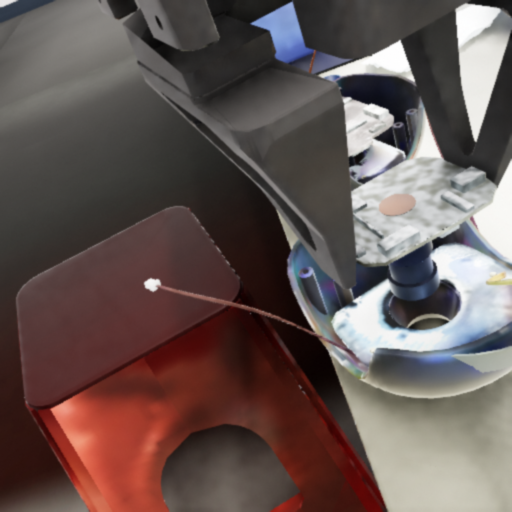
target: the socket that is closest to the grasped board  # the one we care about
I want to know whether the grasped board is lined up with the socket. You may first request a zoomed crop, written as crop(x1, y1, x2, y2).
crop(312, 120, 512, 320)
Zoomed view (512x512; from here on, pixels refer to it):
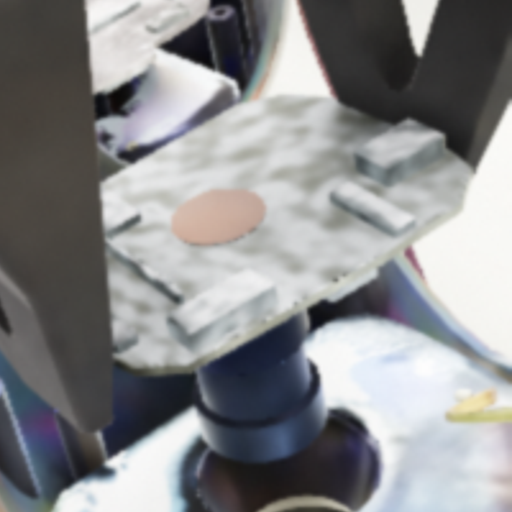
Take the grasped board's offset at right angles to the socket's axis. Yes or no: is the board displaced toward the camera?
No
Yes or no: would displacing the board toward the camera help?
Yes
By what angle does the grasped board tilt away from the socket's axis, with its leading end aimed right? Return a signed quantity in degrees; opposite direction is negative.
1
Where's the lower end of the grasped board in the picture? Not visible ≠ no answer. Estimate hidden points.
(263, 421)
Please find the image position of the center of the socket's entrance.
(287, 468)
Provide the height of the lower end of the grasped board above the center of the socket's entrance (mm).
6.2
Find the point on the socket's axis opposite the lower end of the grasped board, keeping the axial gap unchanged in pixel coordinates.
(280, 434)
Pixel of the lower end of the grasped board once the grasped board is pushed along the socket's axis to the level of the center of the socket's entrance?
(270, 454)
